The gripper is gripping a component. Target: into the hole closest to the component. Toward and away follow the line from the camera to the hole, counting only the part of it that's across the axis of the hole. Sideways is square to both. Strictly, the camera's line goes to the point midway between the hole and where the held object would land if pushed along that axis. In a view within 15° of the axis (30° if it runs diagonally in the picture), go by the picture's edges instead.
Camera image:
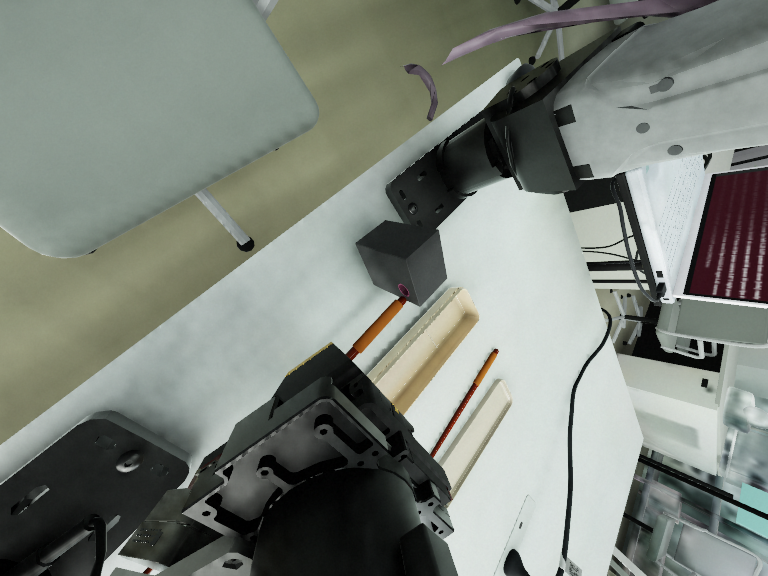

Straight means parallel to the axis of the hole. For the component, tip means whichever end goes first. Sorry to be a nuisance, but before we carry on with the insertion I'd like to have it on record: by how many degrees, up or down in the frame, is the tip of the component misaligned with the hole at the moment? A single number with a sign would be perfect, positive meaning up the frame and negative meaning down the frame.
+2°
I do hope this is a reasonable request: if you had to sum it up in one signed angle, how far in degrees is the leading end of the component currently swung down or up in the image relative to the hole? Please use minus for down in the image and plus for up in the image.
+2°
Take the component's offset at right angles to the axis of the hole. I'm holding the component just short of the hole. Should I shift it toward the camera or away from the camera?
I should shift it toward the camera.
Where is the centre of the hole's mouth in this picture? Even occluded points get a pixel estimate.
(403, 290)
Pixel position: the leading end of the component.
(404, 297)
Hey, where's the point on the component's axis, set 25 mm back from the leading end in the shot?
(385, 318)
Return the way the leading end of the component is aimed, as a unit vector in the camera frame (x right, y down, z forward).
[0.66, -0.65, 0.38]
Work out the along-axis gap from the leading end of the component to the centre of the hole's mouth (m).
0.0011
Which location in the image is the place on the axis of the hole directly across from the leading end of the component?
(402, 291)
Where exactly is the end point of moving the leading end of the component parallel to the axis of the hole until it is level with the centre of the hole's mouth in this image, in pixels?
(405, 297)
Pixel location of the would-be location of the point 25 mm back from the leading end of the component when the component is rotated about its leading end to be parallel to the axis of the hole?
(385, 317)
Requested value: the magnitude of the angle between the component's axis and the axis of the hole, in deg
2
